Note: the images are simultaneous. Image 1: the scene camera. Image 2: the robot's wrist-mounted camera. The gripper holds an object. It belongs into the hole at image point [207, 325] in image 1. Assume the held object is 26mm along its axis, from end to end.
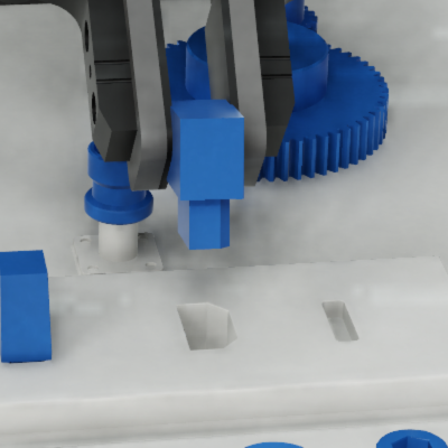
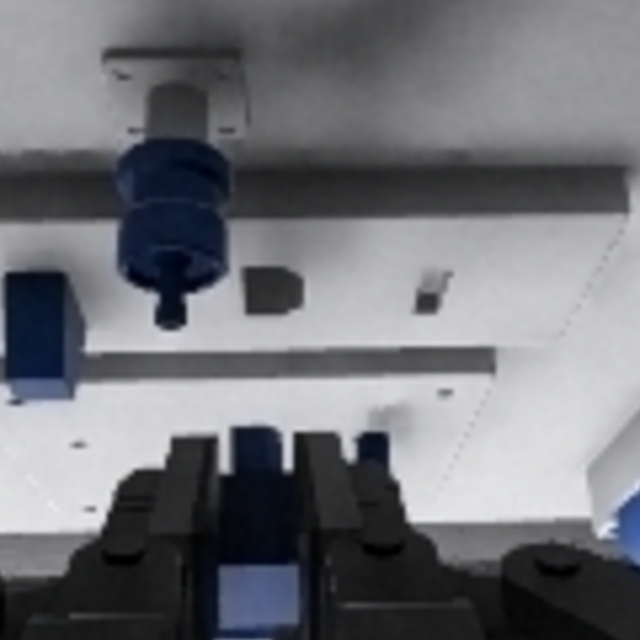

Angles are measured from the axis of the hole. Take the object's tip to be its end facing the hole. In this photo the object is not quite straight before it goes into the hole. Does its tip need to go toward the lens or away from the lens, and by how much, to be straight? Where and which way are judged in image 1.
Away from the lens, 15°
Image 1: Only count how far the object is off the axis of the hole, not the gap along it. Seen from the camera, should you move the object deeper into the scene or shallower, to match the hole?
Deeper
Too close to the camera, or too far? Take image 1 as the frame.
Too close.
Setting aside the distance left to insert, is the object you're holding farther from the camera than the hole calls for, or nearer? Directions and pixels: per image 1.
Nearer
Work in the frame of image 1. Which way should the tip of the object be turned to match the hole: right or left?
Left
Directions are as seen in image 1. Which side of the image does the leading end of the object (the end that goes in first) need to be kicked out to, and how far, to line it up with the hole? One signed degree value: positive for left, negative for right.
2°
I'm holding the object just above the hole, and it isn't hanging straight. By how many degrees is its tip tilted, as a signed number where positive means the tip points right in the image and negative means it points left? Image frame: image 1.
2°
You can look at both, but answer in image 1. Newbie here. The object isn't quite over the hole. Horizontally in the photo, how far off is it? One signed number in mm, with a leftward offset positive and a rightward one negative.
+1.2 mm
